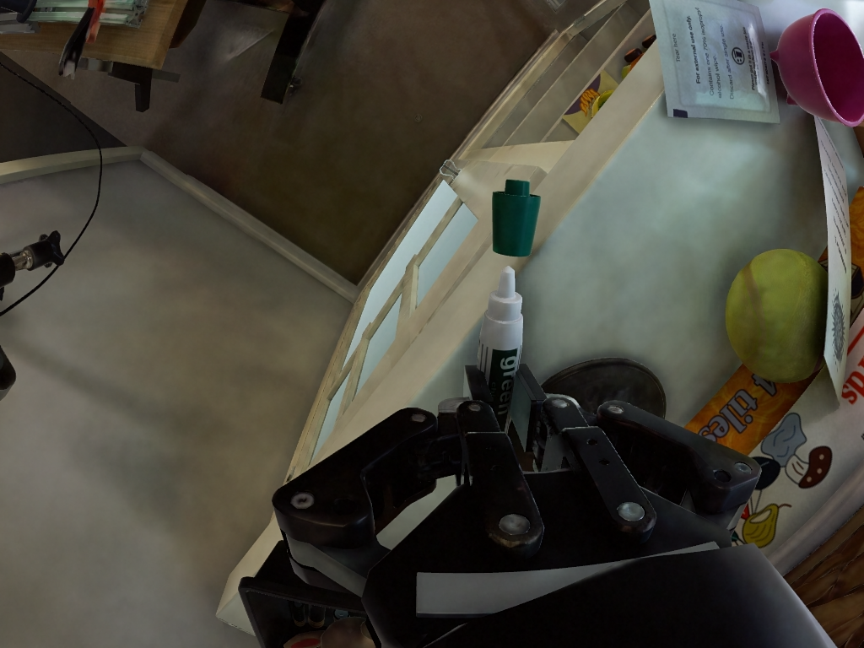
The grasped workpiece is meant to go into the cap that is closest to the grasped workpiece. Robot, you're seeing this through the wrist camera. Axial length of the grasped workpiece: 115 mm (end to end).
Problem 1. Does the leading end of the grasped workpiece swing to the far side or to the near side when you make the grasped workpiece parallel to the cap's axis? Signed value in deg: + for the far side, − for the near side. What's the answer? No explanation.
4
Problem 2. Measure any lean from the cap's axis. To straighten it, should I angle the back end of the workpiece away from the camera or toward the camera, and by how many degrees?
Toward the camera, 4 degrees
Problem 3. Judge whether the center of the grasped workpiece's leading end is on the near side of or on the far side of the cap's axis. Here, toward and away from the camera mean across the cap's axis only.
near side
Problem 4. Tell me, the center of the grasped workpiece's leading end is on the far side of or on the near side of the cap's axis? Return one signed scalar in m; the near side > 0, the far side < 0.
0.0099
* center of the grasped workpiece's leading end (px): (508, 265)
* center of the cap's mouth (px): (511, 252)
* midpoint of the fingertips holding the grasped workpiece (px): (494, 385)
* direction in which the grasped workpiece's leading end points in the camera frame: [0.02, -0.89, -0.46]
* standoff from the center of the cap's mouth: 0.0029 m
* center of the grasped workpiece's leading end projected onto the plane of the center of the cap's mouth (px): (509, 257)
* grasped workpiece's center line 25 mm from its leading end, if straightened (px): (501, 327)
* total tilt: 4°
